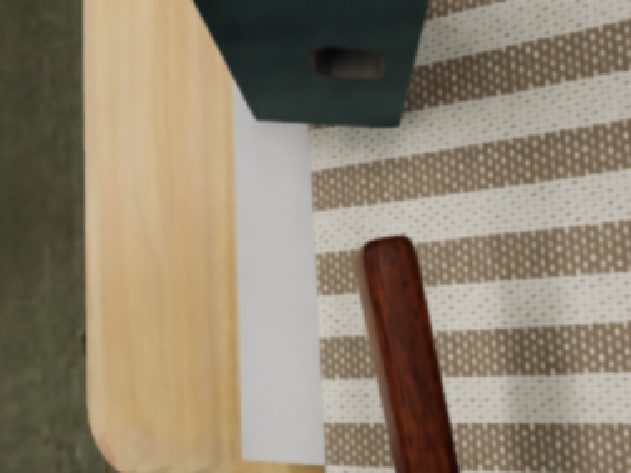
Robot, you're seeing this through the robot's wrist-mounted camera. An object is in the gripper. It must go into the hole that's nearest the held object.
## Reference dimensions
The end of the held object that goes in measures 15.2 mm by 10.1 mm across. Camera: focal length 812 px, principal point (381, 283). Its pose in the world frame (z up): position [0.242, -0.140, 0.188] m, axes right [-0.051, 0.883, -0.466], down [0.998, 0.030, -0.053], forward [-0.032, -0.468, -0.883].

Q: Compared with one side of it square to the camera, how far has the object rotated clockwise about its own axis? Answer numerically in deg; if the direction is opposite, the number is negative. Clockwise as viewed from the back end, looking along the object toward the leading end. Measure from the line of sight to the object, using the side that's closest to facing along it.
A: 12
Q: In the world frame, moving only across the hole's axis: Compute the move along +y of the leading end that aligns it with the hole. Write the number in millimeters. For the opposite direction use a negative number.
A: -10.6
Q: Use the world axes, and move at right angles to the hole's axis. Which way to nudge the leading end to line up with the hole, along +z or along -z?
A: -z
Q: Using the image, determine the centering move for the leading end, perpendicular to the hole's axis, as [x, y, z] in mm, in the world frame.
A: [0.0, -10.6, -2.4]
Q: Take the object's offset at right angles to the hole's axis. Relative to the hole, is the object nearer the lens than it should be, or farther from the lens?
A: Nearer
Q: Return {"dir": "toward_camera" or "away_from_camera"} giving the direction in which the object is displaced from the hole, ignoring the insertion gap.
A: {"dir": "toward_camera"}
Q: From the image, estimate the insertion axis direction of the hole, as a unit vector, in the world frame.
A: [-1.00, 0.00, 0.00]
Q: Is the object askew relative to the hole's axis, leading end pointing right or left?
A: Left
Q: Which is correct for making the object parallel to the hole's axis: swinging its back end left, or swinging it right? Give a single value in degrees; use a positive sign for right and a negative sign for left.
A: -14
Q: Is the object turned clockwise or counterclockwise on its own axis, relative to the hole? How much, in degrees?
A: 9° clockwise
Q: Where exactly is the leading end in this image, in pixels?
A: (380, 237)
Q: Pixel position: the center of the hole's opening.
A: (347, 64)
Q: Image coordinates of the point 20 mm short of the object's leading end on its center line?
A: (401, 344)
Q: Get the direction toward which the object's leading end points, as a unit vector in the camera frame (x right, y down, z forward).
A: [-0.19, -0.98, 0.05]
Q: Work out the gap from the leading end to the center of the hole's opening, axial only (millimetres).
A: 34.1
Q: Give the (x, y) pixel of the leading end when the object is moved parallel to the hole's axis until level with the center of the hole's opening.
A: (389, 55)
